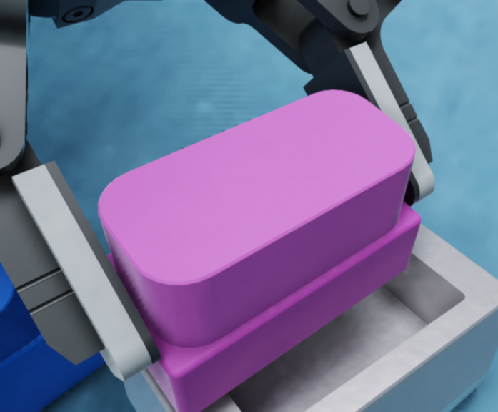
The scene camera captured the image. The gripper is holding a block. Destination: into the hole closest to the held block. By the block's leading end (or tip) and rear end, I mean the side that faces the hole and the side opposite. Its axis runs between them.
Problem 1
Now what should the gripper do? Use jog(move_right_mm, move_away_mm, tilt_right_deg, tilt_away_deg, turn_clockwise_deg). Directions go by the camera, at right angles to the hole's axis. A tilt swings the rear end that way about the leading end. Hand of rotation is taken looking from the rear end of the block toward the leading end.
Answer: jog(15.8, 0.8, -2, 9, 1)
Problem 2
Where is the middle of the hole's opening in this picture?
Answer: [334, 315]
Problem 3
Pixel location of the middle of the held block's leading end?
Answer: [269, 288]
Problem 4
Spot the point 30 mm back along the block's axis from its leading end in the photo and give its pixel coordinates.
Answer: [270, 201]
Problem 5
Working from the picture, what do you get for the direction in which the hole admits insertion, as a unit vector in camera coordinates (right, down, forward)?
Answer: [-0.07, 0.78, 0.62]
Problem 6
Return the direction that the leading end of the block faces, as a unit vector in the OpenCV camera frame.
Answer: [-0.11, 0.67, 0.73]
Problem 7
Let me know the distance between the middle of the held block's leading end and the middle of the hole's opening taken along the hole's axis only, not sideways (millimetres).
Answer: 10.1 mm
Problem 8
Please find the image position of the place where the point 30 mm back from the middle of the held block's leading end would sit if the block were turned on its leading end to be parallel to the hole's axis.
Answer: [267, 185]
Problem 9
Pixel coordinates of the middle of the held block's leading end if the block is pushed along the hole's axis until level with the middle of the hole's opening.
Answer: [270, 317]
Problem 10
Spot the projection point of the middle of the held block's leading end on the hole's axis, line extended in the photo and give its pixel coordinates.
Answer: [336, 287]
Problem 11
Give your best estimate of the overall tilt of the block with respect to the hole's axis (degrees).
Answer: 9.2°
